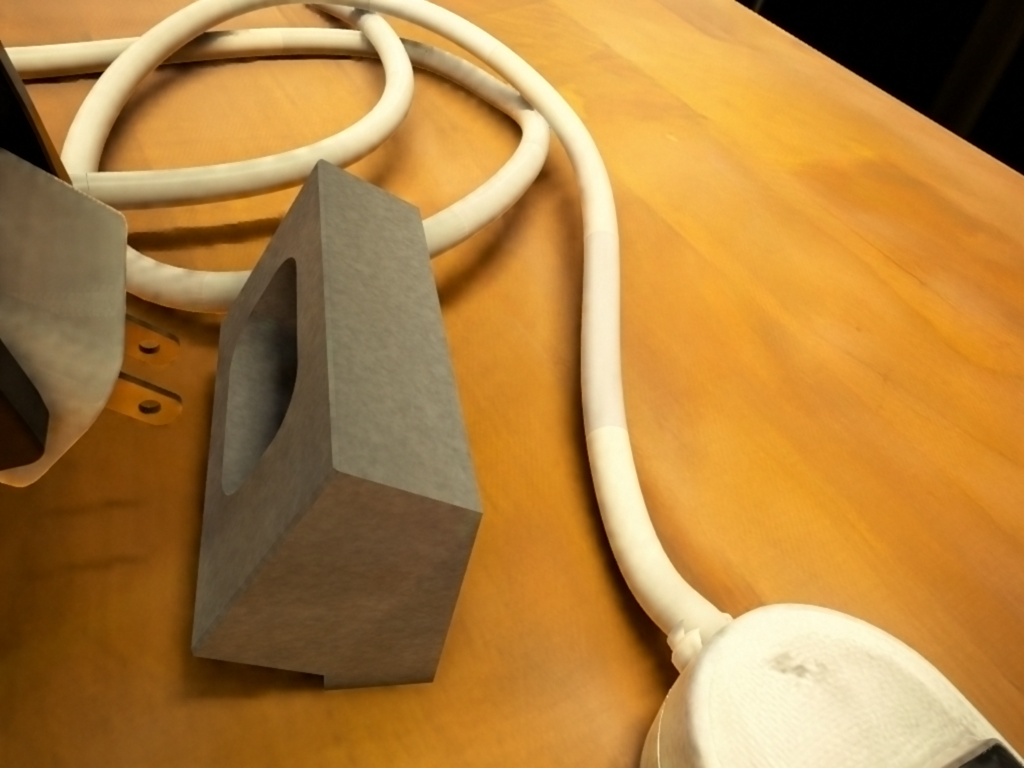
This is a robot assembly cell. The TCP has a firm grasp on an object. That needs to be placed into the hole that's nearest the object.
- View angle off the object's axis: 65.6°
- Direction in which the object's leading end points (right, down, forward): [0.62, 0.37, 0.70]
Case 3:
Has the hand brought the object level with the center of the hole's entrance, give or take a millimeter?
No
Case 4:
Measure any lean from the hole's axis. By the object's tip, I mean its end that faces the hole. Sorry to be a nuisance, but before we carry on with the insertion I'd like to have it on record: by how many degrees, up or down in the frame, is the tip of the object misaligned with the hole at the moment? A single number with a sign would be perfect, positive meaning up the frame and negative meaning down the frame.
-4.9°
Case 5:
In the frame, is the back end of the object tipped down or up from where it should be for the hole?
up
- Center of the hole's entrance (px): (259, 369)
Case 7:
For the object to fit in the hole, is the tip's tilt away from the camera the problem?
Yes
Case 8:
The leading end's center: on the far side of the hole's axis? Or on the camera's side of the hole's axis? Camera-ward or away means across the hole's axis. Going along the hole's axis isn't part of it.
Camera's side
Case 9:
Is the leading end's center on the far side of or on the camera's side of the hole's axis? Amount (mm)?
5 mm to the camera's side
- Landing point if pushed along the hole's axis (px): (254, 408)
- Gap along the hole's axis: 13 mm
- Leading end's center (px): (175, 383)
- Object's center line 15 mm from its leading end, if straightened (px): (72, 350)
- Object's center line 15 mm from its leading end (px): (81, 344)
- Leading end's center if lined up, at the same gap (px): (184, 343)
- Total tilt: 14.6°
